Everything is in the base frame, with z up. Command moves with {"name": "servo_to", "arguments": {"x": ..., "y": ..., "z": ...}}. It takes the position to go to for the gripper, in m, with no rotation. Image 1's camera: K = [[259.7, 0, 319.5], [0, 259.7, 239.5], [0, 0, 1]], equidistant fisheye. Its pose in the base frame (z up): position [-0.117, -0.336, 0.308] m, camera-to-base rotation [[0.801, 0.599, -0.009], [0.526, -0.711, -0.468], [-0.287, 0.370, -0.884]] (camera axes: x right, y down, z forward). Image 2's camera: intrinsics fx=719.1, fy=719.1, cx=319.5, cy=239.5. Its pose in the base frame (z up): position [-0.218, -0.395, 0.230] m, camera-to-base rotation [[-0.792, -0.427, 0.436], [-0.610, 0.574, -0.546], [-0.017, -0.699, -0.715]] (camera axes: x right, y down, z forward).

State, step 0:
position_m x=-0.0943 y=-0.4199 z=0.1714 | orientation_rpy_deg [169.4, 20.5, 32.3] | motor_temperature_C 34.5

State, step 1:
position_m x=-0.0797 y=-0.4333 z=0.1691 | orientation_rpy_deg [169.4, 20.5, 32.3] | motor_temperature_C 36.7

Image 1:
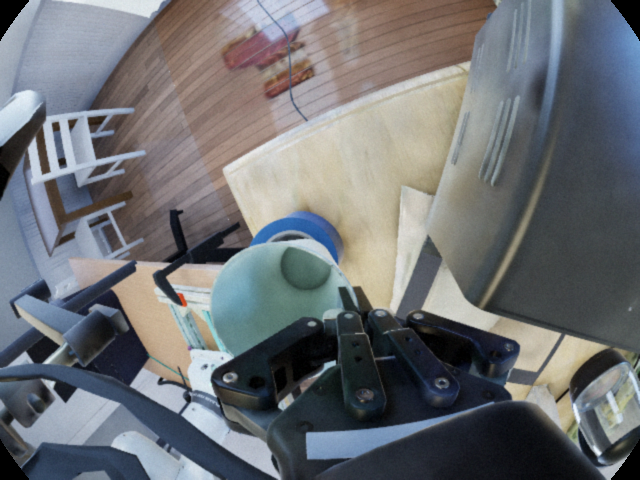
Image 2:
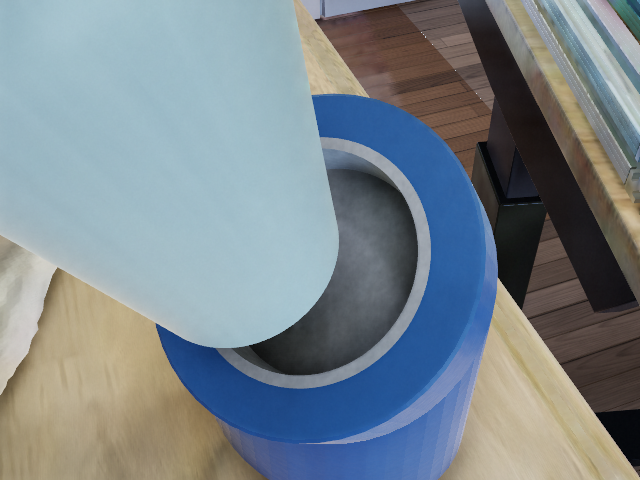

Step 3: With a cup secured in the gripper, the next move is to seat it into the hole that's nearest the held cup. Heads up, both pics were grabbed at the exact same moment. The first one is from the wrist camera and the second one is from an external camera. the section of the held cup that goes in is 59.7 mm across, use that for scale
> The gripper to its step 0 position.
{"name": "servo_to", "arguments": {"x": -0.0943, "y": -0.4199, "z": 0.1714}}
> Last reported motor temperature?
36.7 C
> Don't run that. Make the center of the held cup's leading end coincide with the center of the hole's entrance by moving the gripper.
{"name": "servo_to", "arguments": {"x": -0.0929, "y": -0.4439, "z": 0.1677}}
